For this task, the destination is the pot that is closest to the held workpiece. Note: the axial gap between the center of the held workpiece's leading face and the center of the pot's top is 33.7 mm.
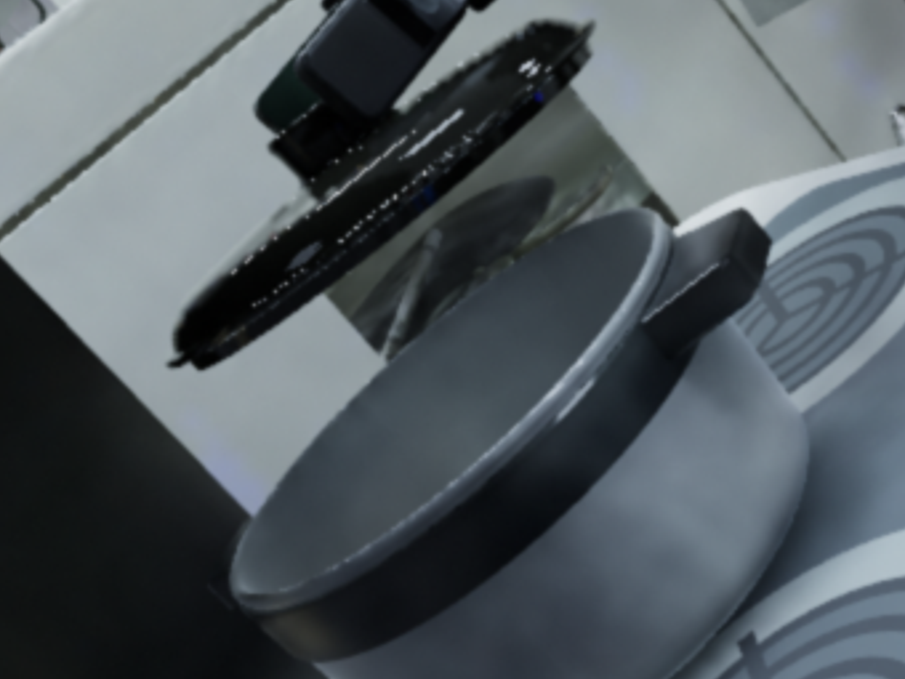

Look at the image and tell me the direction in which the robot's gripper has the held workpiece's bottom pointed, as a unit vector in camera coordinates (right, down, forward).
[0.61, 0.77, 0.18]

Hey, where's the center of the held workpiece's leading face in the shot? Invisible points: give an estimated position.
[395, 205]

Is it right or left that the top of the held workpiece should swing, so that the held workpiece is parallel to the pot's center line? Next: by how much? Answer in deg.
2° left

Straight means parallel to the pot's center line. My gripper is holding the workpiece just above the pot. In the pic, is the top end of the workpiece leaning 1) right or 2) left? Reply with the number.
1

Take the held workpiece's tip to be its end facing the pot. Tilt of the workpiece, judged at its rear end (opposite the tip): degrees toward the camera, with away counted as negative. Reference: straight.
-3°

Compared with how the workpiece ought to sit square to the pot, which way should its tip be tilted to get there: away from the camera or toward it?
Away from the camera

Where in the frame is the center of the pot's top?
[441, 390]

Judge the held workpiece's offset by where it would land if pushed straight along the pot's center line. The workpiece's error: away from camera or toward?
Away from the camera.

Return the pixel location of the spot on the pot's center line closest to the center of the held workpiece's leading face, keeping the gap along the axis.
[337, 276]

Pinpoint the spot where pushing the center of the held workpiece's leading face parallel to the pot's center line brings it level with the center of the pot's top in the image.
[491, 313]

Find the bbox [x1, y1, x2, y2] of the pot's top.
[228, 205, 661, 601]

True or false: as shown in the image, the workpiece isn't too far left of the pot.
True

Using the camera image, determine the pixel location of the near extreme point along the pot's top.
[487, 456]

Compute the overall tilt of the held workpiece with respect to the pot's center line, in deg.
4
